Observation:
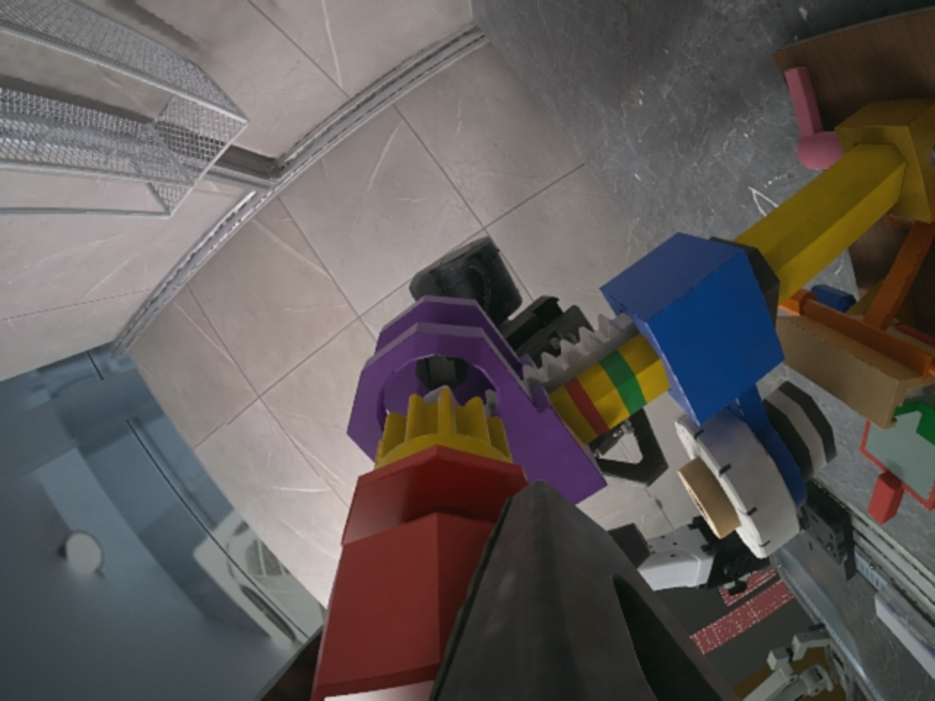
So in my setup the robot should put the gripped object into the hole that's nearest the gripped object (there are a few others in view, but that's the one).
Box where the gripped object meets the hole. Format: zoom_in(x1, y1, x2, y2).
zoom_in(330, 320, 500, 490)
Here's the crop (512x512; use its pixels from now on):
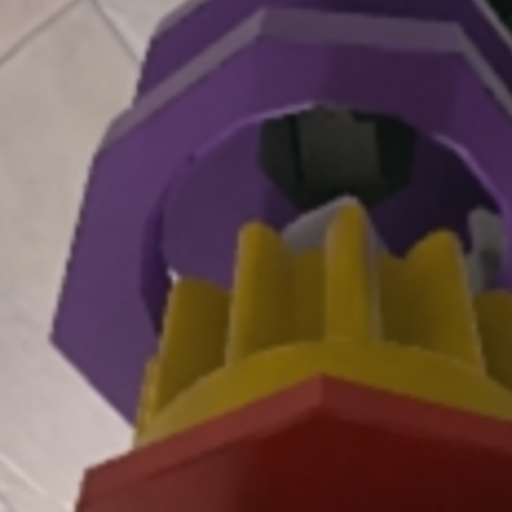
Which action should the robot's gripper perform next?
Turn the gripped object 21° clockwise, as seen from its back end. Then guide it straight in.
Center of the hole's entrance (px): [337, 145]
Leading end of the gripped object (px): [337, 225]
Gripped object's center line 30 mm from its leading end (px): [342, 433]
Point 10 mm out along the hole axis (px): [335, 187]
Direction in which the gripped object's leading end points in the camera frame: [-0.06, -0.37, 0.93]
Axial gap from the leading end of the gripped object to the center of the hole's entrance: 1.73 cm
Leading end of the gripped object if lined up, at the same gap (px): [333, 221]
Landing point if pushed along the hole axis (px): [340, 149]
